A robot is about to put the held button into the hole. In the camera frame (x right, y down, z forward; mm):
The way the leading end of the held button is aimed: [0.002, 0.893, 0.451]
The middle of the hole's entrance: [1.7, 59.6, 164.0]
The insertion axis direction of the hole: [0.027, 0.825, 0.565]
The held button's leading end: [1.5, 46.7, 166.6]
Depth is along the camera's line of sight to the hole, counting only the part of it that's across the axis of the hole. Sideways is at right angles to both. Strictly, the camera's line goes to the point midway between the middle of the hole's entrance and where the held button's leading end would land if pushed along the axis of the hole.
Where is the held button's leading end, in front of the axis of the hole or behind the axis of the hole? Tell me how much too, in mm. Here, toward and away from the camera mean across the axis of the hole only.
9 mm behind
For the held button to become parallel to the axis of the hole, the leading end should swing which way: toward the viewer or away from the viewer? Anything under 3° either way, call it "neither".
Away
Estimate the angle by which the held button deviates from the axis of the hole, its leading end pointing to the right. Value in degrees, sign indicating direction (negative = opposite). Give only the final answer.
-2
